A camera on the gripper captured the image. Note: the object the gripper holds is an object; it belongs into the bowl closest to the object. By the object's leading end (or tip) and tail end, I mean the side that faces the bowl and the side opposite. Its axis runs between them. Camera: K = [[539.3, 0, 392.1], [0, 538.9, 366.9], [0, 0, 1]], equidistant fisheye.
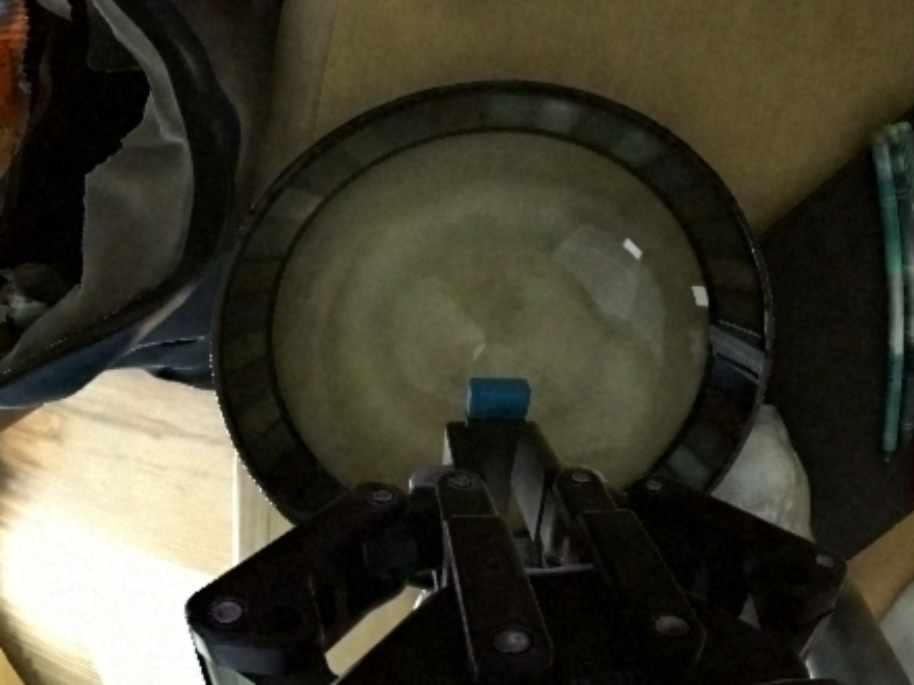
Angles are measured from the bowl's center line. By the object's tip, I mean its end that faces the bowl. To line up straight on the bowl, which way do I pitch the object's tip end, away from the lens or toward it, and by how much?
Away from the lens, 4°
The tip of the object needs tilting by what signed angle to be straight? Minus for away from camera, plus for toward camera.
-4°
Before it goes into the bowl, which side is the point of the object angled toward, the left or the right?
It's angled toward the left.
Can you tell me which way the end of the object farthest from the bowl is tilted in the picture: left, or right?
Right
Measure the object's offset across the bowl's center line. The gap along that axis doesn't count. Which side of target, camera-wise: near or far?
Far.
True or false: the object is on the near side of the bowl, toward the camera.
False
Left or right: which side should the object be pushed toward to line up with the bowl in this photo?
right
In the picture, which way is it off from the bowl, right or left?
left
